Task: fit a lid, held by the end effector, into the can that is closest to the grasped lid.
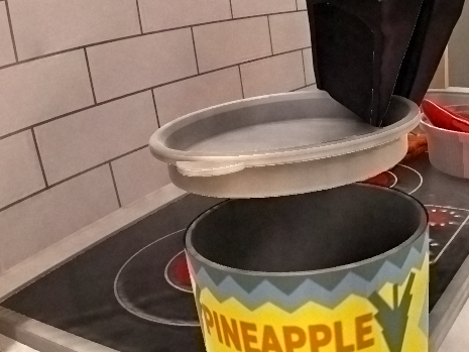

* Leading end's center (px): (287, 154)
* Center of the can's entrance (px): (304, 218)
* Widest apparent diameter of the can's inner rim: 229 px
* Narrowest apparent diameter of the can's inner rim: 87 px
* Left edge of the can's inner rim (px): (191, 231)
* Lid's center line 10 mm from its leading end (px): (283, 115)
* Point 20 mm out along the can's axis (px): (297, 143)
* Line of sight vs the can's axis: 69°
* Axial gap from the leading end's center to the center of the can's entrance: 17.6 mm
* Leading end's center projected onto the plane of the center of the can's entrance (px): (294, 221)
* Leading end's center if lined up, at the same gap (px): (298, 152)
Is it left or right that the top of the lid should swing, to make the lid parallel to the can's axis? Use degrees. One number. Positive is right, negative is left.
1
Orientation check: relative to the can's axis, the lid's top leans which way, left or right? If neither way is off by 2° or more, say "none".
none
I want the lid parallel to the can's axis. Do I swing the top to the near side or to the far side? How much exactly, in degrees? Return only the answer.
1° to the far side
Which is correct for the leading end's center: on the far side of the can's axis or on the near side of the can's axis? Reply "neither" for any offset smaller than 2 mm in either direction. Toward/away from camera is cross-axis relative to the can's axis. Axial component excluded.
neither
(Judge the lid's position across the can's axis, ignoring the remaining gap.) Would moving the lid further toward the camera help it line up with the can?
No
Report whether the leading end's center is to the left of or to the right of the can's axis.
Left
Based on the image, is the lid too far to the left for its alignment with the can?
Yes
